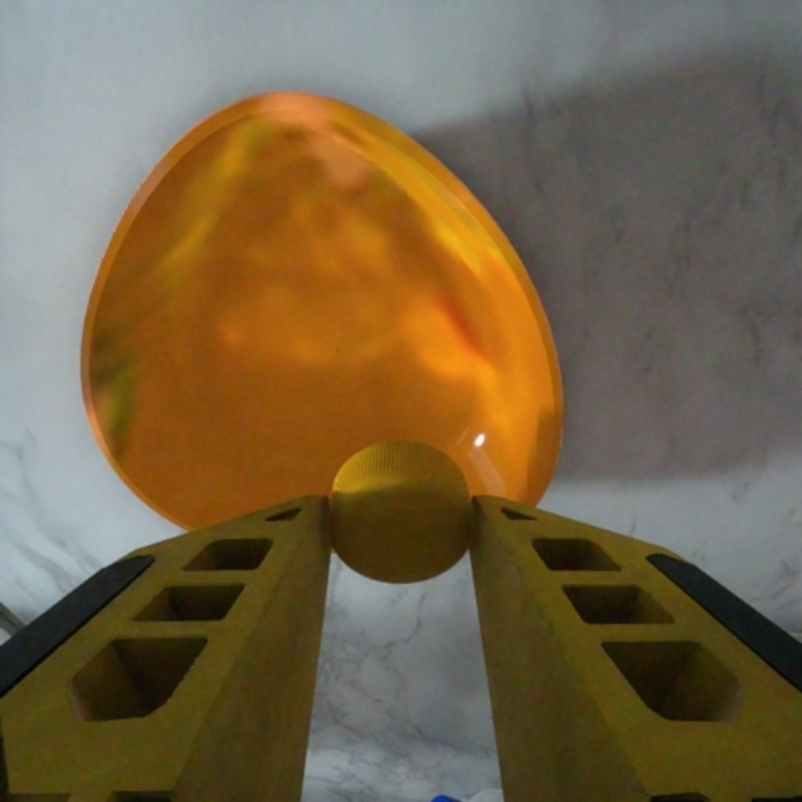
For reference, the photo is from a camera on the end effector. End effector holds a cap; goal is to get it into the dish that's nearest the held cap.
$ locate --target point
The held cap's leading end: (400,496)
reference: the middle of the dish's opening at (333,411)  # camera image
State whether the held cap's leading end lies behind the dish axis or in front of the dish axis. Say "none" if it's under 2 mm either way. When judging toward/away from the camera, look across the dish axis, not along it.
behind

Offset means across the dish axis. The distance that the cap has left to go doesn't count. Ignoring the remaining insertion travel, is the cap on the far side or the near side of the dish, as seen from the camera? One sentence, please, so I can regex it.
It is on the far side.

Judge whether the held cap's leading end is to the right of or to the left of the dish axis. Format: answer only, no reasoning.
right

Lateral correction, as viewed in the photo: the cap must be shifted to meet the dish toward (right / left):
Left

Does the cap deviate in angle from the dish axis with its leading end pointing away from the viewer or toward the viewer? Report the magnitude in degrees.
away, 3.2°

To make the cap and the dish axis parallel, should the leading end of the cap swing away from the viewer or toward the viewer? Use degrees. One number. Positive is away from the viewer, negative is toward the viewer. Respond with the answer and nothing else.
-3.2
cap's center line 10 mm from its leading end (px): (401,529)
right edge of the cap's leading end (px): (467,503)
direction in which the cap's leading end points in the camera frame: [-0.01, -0.46, 0.89]
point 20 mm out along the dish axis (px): (318,469)

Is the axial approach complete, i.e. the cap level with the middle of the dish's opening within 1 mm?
no
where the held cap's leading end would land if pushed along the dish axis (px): (400,469)
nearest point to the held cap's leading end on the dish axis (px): (327,435)
